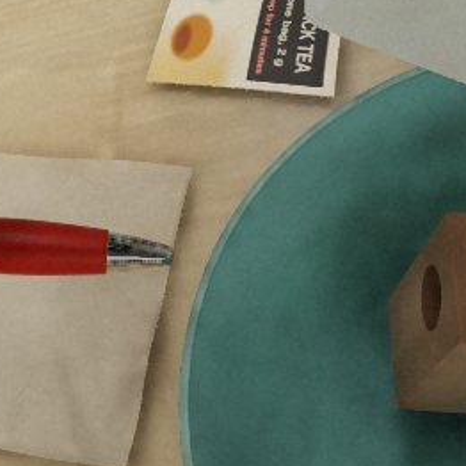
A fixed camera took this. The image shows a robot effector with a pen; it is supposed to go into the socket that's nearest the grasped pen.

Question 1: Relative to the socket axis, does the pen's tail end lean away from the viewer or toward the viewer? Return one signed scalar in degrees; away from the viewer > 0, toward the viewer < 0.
-2
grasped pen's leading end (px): (173, 255)
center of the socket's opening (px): (430, 297)
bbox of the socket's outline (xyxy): [421, 264, 441, 331]
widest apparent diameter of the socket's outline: 66 px
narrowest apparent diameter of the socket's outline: 20 px
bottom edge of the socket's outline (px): (430, 331)
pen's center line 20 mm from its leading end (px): (86, 250)
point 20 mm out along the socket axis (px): (338, 292)
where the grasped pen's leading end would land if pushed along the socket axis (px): (431, 269)
